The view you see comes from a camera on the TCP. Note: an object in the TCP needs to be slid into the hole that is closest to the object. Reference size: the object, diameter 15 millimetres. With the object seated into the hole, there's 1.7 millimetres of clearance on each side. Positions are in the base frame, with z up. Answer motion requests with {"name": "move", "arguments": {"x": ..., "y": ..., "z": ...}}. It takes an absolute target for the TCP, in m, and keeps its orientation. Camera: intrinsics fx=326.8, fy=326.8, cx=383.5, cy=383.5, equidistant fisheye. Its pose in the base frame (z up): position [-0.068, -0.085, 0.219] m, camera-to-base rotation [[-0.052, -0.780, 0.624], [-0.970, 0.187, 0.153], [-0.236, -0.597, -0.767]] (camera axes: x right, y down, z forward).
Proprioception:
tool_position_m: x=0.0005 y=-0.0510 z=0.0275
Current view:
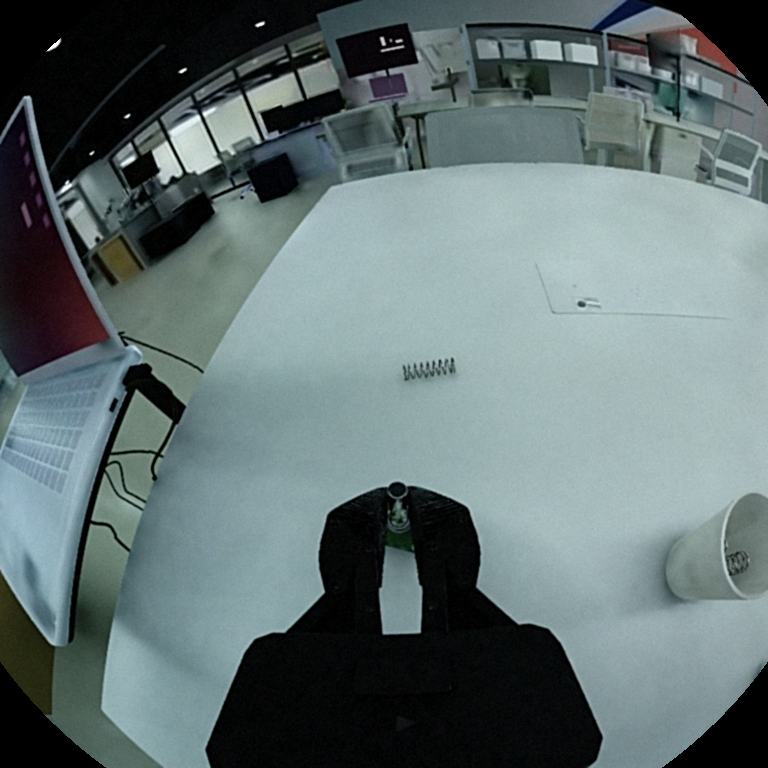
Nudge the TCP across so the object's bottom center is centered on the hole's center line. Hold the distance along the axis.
{"name": "move", "arguments": {"x": 0.0037, "y": -0.0506, "z": 0.0275}}
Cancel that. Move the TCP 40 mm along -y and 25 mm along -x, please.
{"name": "move", "arguments": {"x": -0.0245, "y": -0.0910, "z": 0.0275}}
